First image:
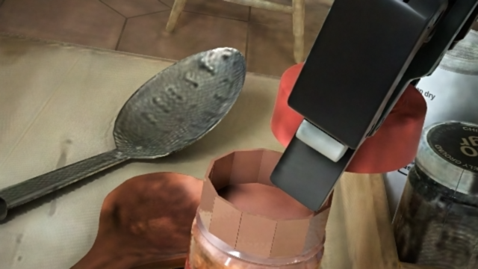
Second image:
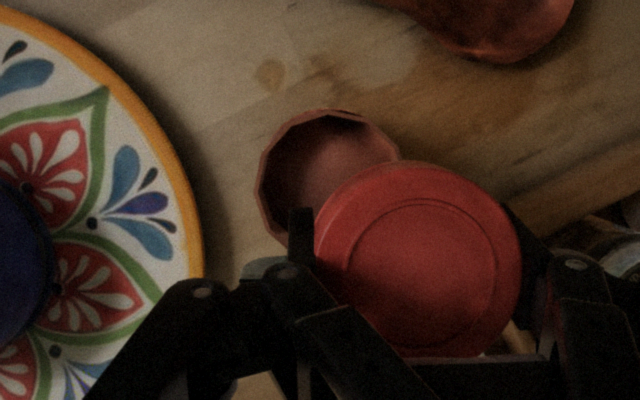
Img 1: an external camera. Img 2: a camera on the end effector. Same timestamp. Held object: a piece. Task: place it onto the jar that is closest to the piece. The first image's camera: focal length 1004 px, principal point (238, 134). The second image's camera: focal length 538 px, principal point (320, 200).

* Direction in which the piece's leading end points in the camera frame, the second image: [-0.04, -0.12, 0.99]
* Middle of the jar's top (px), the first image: (269, 182)
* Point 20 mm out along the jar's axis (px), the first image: (279, 137)

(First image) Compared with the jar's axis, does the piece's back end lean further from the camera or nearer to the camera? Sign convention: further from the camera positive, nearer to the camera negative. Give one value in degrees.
1

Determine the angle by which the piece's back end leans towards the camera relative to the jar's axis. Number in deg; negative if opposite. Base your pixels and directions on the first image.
-1

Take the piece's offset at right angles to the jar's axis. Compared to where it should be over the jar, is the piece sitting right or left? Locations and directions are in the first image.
right

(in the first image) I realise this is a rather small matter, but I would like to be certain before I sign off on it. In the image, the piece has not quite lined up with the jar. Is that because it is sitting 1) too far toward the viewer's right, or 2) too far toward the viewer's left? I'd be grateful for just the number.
1
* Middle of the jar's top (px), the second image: (331, 189)
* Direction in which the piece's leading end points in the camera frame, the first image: [-0.15, 0.87, 0.47]
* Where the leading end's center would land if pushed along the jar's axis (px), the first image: (333, 178)
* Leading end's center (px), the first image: (343, 135)

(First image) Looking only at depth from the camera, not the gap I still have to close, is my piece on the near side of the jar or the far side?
It's on the far side.

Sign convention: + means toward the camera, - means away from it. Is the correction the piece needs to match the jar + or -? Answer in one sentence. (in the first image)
The correction is +.
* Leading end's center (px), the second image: (404, 257)
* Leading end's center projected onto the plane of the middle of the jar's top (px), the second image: (393, 242)
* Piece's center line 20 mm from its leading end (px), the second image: (419, 275)
